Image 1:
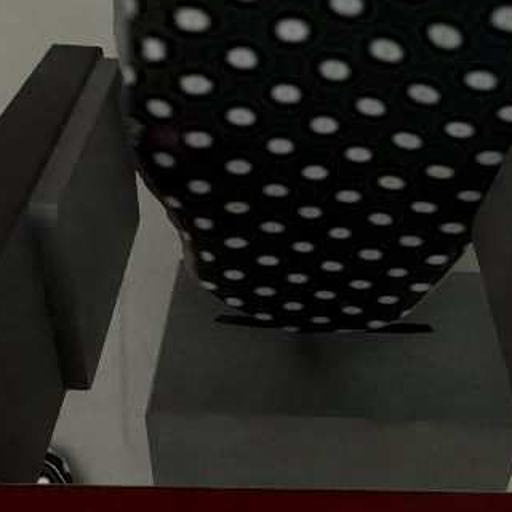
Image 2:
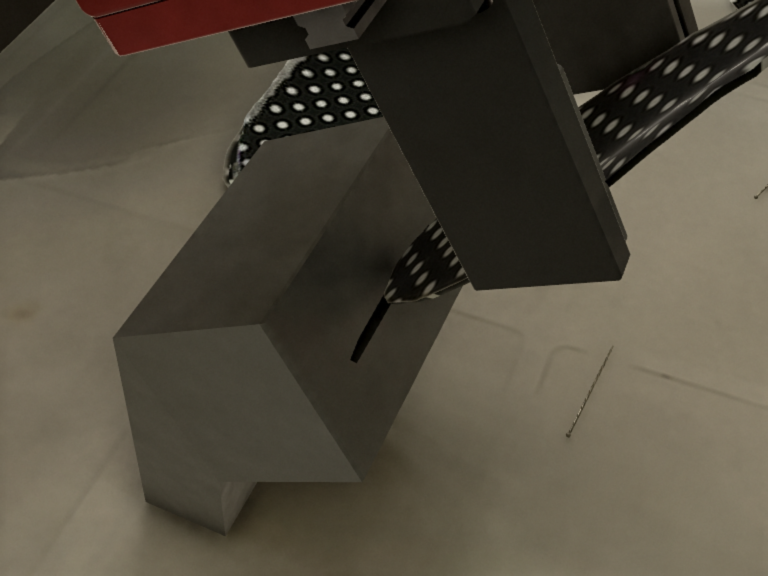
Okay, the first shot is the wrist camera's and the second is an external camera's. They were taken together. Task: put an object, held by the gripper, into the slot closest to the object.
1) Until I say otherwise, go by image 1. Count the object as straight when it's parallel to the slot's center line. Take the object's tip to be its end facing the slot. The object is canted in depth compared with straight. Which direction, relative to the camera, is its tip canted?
Away from the camera
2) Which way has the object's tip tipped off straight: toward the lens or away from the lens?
Away from the lens, by 22.5°.
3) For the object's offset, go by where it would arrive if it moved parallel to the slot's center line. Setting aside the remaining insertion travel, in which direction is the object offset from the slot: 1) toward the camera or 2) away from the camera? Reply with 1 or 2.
1
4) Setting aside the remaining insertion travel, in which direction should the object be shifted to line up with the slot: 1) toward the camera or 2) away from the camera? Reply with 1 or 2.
2
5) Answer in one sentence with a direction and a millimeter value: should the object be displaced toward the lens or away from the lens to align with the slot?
It should be displaced 2.9 mm away from the lens.
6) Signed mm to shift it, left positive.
-2.6 mm
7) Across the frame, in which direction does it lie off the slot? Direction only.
left
